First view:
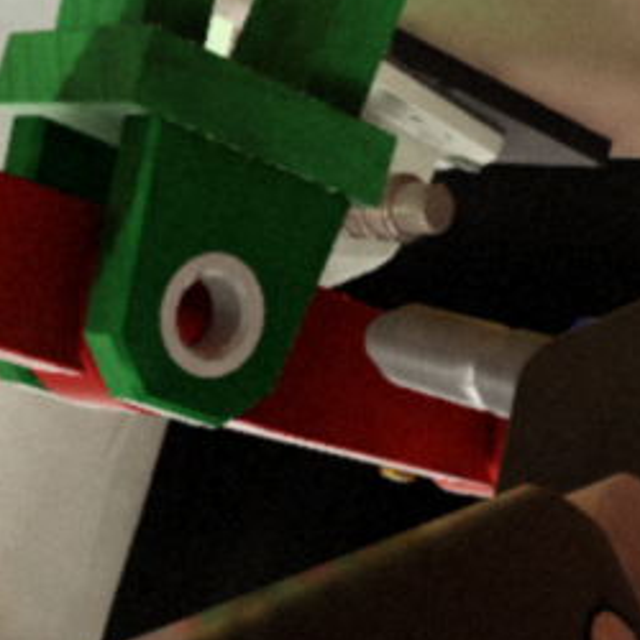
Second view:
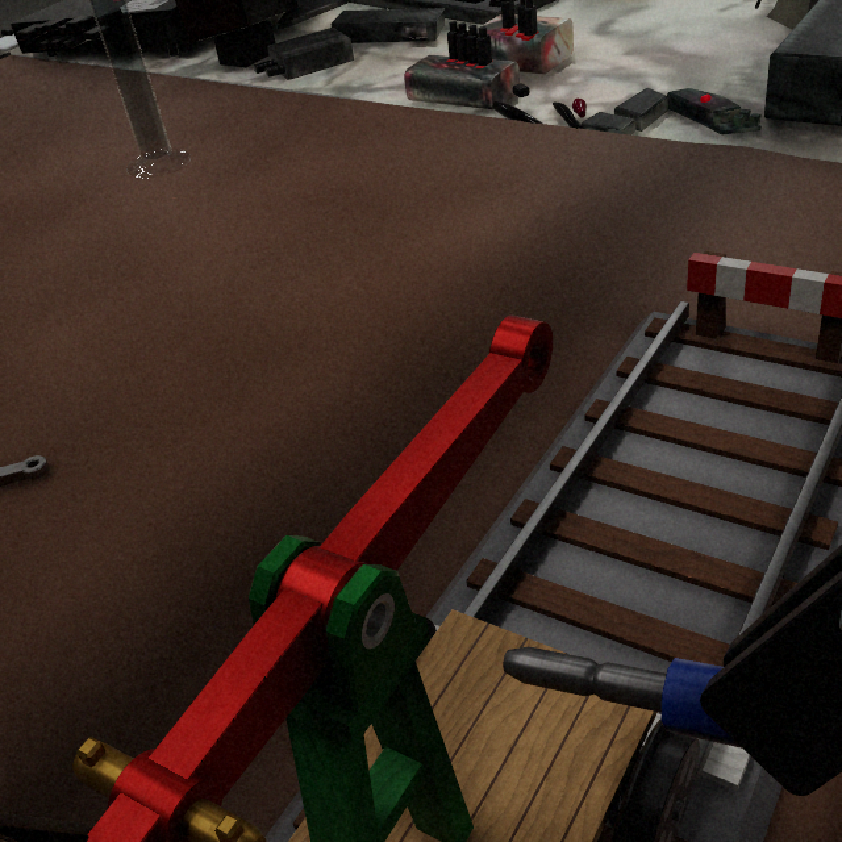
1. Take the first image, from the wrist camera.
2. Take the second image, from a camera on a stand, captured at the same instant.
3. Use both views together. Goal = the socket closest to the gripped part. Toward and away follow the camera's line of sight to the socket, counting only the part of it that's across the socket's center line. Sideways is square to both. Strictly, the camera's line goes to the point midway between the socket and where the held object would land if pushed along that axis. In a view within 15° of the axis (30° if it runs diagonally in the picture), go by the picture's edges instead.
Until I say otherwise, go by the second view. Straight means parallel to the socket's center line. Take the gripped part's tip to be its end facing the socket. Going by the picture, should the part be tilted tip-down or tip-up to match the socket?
tip-up
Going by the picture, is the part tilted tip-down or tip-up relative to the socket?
tip-down
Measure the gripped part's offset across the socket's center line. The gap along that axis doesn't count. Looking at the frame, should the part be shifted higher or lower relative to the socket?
Lower
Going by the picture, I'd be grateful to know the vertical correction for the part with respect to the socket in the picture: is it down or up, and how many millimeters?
Down, 2.3 mm
